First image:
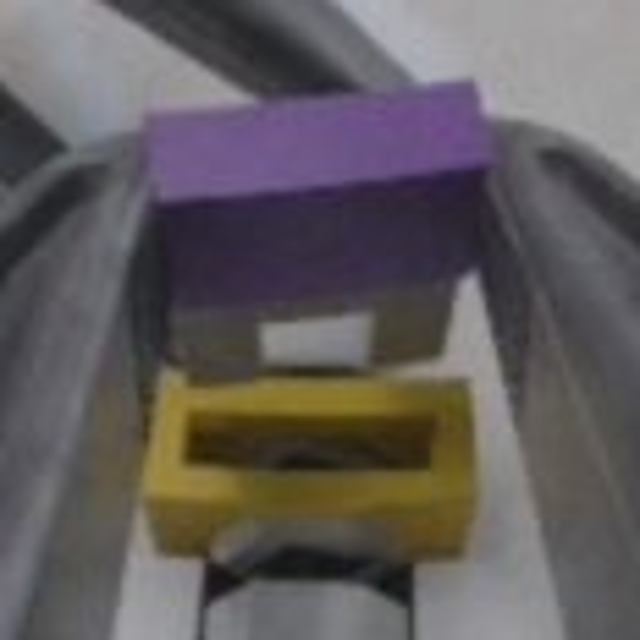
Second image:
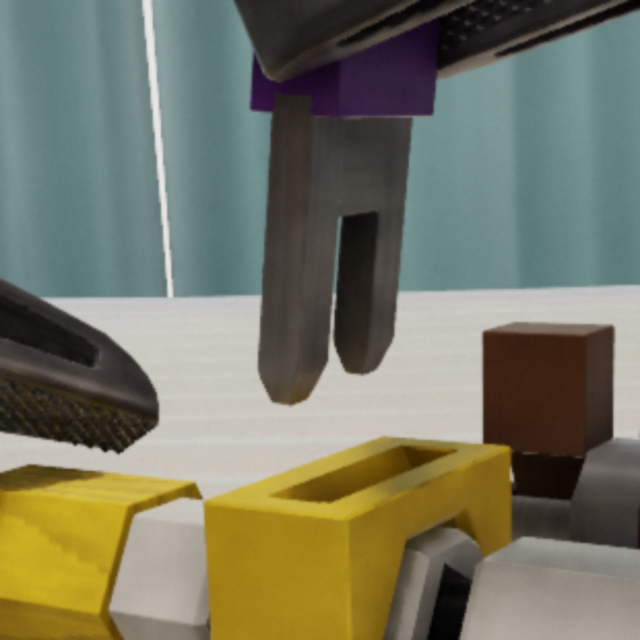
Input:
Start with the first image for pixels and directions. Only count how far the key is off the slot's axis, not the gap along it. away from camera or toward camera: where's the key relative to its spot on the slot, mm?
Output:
away from camera, 4.3 mm

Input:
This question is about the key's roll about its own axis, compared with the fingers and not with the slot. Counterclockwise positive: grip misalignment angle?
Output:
+6°

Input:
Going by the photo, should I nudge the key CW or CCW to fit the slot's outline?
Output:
Nudge it 9° CW.

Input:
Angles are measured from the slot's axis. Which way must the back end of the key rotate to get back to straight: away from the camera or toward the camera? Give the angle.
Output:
Away from the camera, 7°
